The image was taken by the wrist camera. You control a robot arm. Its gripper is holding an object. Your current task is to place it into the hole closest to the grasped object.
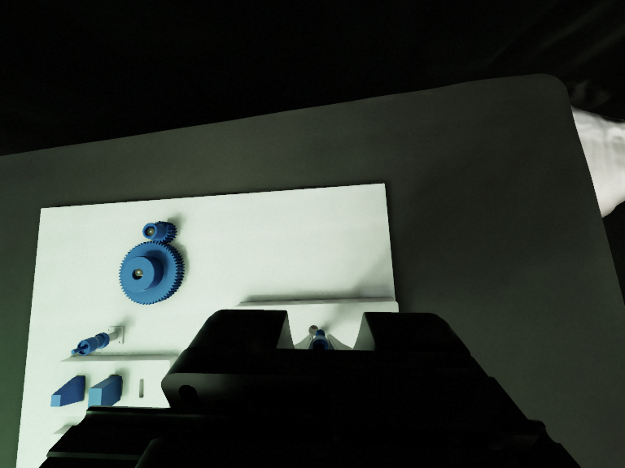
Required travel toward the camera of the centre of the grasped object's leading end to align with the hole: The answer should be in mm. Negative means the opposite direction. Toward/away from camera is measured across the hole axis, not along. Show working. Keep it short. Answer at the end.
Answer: Leading end at (320, 334), hole at (313, 330)
Gap along the axis ≈ 1.4 mm
Pushed straight in, it lands at (320, 333)
Its miss has a component of 1.8 px away from the camera
Scale that way ≈ 1.17 px/mm
Offset = 1.8 / 1.17 = 1.5 mm
So: 1.5

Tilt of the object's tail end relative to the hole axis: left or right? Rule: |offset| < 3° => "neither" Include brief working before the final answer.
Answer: Leading end at (320, 334)
20 mm back along its center line: (320, 343)
If it were straight, that would be at (319, 345)
The difference has a component of 0.5 px right
At about 1.3 px/mm, that's 0.5 / 1.3 = 0.4 mm
Its tail end leans asin(0.4 / 20) = 1° that way, so its leading end points left
So: neither

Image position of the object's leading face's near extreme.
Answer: (320, 329)

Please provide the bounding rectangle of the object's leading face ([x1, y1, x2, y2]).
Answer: [315, 328, 324, 339]

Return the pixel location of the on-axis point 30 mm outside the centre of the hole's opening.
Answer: (311, 347)

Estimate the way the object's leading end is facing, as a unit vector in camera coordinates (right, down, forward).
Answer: [0.05, 0.16, 0.99]

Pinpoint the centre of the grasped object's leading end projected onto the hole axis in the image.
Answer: (313, 331)
